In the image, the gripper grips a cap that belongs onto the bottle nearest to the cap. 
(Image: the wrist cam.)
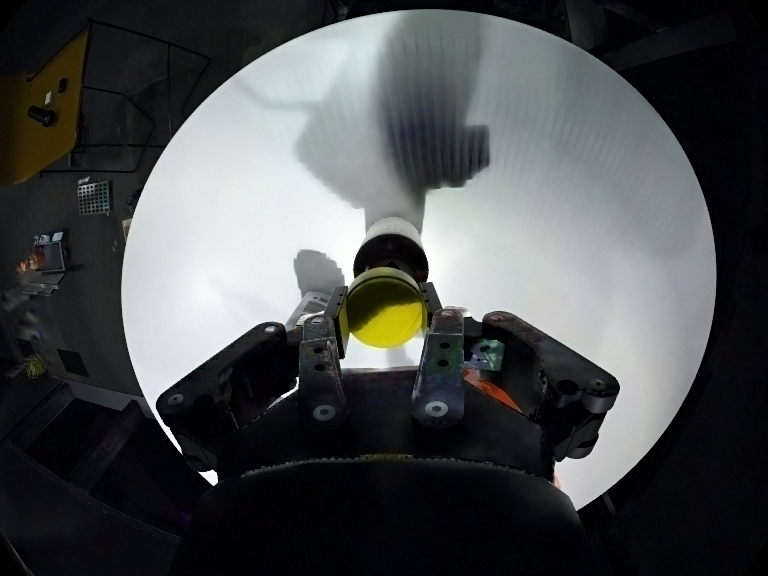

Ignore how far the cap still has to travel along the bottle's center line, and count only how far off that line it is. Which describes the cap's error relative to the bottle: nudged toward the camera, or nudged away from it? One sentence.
It's nudged away from the camera.
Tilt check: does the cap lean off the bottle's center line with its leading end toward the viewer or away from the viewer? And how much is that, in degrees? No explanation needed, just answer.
toward, 6°
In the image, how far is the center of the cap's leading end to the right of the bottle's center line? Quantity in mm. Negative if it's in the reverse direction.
-2.5
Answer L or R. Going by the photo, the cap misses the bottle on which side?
L
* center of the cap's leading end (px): (383, 302)
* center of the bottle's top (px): (389, 284)
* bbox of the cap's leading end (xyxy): [346, 267, 421, 333]
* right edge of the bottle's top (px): (417, 287)
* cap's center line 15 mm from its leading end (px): (384, 317)
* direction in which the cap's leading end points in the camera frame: [-0.02, -0.46, 0.89]
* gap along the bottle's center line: 19.1 mm
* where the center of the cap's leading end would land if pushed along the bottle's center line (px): (385, 288)
